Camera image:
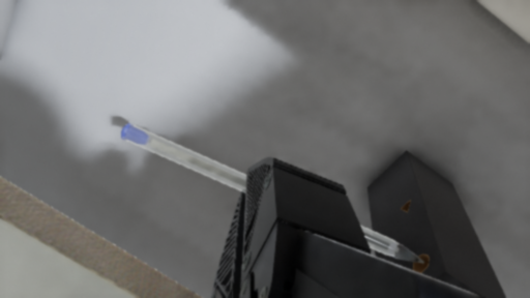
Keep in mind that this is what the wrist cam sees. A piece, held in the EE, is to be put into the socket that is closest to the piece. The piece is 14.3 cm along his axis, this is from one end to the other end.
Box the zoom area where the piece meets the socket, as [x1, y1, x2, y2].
[360, 188, 470, 298]
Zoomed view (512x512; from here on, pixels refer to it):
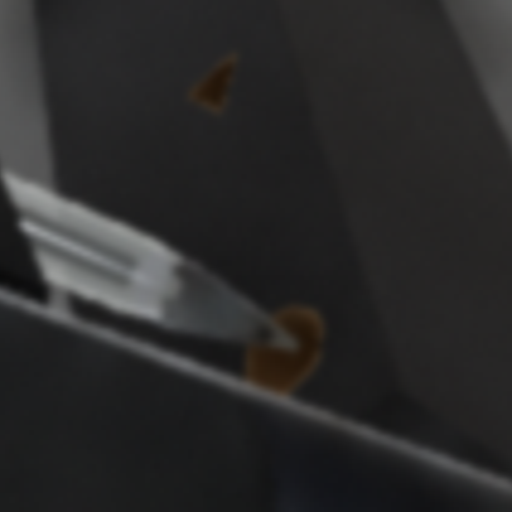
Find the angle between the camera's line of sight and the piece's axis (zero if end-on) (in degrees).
62 deg
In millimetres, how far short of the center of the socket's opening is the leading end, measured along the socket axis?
2.2 mm
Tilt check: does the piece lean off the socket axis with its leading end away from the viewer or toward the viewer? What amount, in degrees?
Toward, 7 deg
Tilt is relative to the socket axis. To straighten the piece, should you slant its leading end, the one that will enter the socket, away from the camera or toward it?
away
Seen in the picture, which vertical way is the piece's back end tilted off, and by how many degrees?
Down, 10°
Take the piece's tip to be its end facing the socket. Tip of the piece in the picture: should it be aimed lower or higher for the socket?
lower
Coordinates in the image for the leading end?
[295, 345]
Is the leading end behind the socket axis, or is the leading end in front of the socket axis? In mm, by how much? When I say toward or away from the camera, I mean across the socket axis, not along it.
In front, 4.0 mm
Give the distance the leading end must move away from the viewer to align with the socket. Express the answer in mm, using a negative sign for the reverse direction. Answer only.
4.0
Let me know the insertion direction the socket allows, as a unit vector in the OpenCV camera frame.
[0.82, 0.56, 0.15]
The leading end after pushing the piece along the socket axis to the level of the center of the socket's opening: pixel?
[312, 357]
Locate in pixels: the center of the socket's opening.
[282, 352]
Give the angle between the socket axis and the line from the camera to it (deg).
55 deg
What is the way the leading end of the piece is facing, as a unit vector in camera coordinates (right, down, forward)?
[0.91, 0.41, 0.03]
